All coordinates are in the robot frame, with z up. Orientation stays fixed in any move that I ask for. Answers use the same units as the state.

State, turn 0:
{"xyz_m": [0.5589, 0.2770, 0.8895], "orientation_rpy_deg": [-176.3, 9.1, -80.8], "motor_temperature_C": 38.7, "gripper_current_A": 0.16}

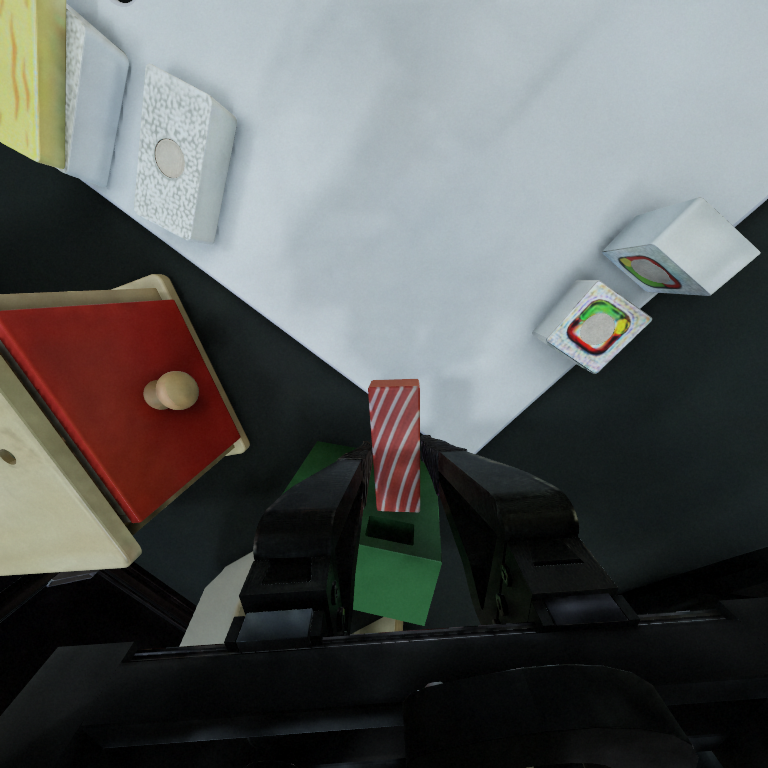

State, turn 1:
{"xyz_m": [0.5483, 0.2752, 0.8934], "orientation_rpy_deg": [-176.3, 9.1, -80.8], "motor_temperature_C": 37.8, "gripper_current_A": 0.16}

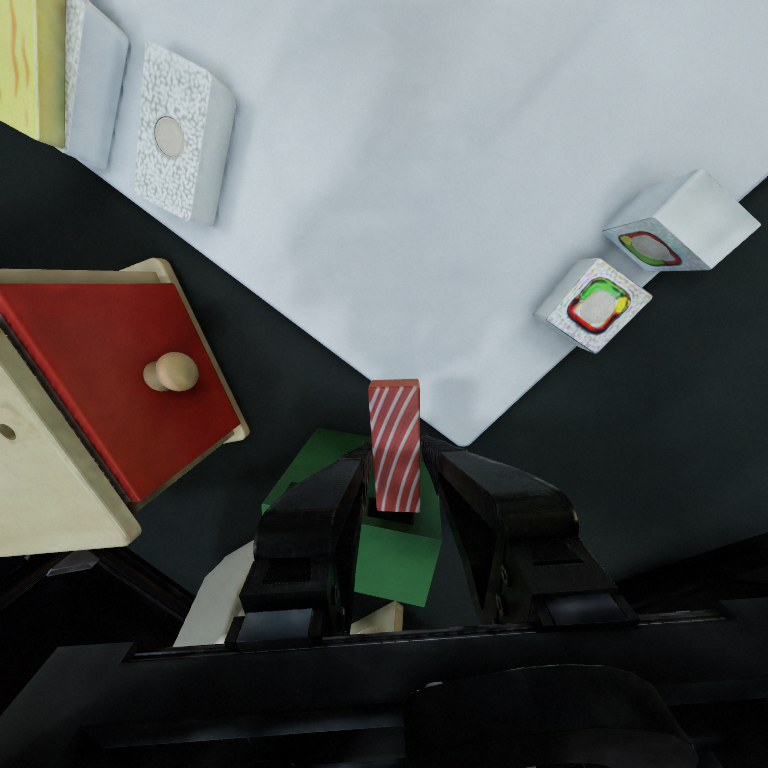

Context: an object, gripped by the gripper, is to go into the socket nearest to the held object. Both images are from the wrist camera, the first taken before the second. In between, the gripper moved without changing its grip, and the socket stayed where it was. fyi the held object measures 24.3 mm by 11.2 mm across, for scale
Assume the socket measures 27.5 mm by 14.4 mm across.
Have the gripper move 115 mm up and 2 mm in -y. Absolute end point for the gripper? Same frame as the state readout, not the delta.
[0.5483, 0.2732, 1.0084]
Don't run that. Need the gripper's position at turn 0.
[0.5589, 0.2770, 0.8895]
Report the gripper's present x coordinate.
0.5483
